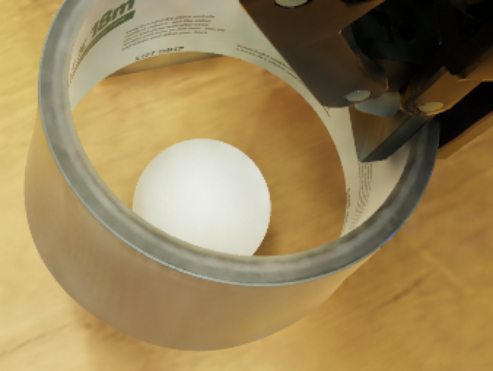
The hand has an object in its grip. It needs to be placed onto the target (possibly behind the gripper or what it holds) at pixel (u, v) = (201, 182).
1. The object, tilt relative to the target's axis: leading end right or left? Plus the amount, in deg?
12° left

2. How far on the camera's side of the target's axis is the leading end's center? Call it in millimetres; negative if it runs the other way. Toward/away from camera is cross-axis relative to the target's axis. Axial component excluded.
4.6

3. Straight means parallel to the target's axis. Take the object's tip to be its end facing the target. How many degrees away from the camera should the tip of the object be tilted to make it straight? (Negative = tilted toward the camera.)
3°

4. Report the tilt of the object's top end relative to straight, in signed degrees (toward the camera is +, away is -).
-3°

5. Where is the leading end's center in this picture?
(200, 177)

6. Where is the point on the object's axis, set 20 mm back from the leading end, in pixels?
(216, 142)

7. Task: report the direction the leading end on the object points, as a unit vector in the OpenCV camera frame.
[-0.24, 0.49, 0.84]

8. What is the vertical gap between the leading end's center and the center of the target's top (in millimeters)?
14.3

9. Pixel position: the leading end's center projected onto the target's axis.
(201, 161)

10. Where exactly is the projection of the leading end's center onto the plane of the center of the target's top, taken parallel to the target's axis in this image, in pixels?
(200, 198)
